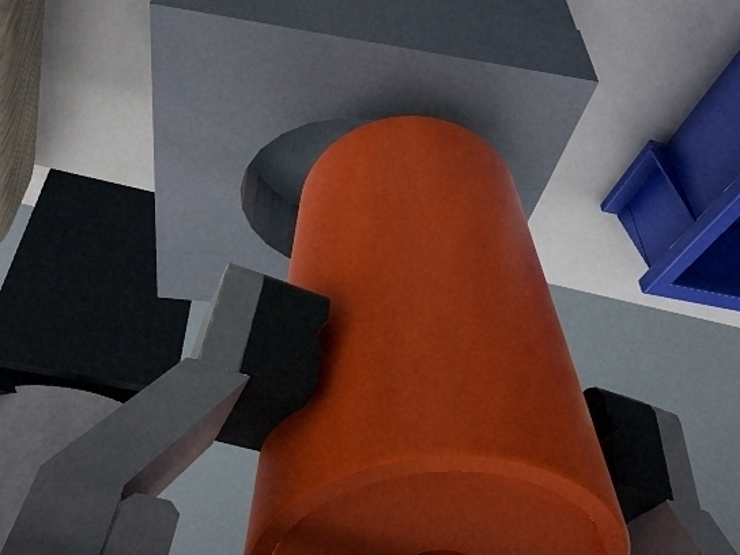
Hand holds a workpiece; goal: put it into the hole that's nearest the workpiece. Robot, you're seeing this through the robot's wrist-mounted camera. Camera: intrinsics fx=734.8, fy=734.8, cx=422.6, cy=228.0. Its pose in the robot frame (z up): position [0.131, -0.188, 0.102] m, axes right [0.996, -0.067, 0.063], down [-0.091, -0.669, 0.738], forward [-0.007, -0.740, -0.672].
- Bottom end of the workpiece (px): [409, 214]
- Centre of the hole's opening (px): [350, 202]
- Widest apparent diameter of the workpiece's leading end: 217 px
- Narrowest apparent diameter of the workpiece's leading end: 184 px
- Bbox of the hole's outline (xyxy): [240, 118, 456, 270]
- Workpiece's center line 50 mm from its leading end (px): [422, 373]
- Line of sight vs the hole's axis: 46 degrees
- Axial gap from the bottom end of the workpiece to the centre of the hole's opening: 13.6 mm
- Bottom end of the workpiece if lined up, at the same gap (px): [350, 244]
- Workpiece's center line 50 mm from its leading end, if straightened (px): [423, 418]
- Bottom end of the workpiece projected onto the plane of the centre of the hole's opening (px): [406, 172]
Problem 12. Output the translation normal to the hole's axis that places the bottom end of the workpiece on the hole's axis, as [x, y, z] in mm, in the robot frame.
[-14.4, -8.5, 0.0]
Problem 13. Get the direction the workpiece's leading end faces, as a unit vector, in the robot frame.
[-0.01, -0.25, -0.97]
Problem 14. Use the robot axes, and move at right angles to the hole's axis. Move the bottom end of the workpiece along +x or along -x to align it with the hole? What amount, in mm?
-x, 14.4 mm
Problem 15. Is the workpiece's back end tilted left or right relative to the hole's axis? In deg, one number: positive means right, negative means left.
-1
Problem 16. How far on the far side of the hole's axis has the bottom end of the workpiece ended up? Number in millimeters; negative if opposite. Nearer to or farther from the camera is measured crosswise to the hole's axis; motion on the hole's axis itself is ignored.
-9.7
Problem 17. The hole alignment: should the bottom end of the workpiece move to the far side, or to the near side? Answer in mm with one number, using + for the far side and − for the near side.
9.7
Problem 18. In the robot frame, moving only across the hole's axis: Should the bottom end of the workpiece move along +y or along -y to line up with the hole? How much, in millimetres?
-y, 8.5 mm
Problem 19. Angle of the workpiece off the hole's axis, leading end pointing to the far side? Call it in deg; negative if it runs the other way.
15
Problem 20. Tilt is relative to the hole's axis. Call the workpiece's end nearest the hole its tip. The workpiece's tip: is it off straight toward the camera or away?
Away, by 15°.
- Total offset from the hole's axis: 16.7 mm
